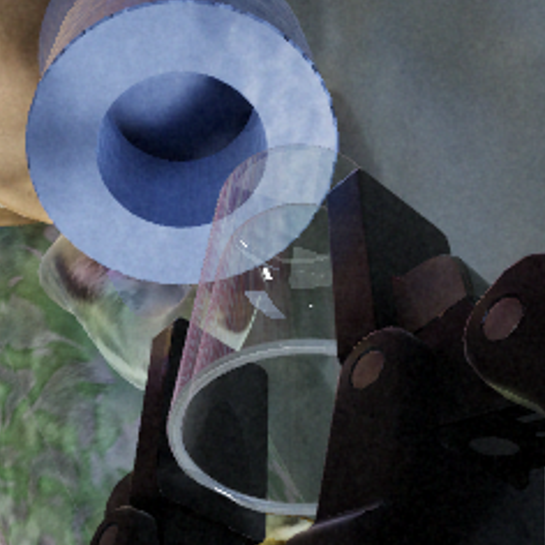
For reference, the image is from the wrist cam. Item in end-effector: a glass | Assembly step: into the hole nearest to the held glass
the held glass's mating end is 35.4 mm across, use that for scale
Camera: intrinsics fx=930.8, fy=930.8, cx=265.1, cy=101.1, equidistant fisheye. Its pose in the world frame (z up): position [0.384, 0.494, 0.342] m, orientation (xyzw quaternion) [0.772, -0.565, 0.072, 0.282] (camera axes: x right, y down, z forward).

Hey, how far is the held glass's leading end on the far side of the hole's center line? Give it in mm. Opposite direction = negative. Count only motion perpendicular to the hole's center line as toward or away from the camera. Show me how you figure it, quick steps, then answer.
Leading end at [297, 207], hole at [181, 152]
Gap along the axis ≈ 24.1 mm
Pushed straight in, it lands at [284, 153]
Its miss has a component of 14.2 px away from the camera
Scale that way ≈ 4.31 px/mm
Offset = 14.2 / 4.31 = 3.3 mm
=> 3.3

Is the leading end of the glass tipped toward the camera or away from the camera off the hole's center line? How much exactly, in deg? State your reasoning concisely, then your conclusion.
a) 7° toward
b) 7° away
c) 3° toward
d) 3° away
If it were straight, the glass would be seen about 29° from end-on
It's seen about 36° from end-on
Its back end leans 36 - 29 = 7° away from the camera, so its leading end points toward the camera
=> a

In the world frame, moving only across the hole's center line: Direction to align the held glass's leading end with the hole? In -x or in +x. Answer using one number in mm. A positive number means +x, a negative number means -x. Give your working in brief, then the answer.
Move right ≈ -21.4 mm, along [0.46, -0.82, 0.34]
Move away from the camera ≈ -3.3 mm, along [-0.88, -0.47, 0.06]
x: -21.4 × 0.46 + -3.3 × -0.88 = -6.9 mm
=> -6.9

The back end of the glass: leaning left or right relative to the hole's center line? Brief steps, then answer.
Leading end at [297, 207]
50 mm back along its center line: [302, 408]
If it were straight, that would be at [339, 371]
The difference has a component of 40.5 px left
At about 6.95 px/mm, that's 40.5 / 6.95 = 5.8 mm
Its back end leans asin(5.8 / 50) = 7° that way, so its leading end points right
=> Left

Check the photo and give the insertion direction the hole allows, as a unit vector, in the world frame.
[0.11, -0.33, -0.94]

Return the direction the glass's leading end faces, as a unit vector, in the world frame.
[0.28, -0.36, -0.89]

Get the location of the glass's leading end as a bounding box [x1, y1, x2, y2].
[218, 139, 376, 267]

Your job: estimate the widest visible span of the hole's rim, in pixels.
172 px

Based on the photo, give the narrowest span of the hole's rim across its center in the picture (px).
156 px

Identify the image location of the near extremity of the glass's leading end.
[290, 140]

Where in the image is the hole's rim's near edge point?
[169, 72]

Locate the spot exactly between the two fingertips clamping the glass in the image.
[295, 282]

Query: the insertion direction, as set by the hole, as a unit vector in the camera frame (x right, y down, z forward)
[-0.09, -0.37, 0.93]

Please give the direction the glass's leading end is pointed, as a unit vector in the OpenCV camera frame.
[0.01, -0.50, 0.87]

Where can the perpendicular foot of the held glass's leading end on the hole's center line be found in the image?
[182, 207]
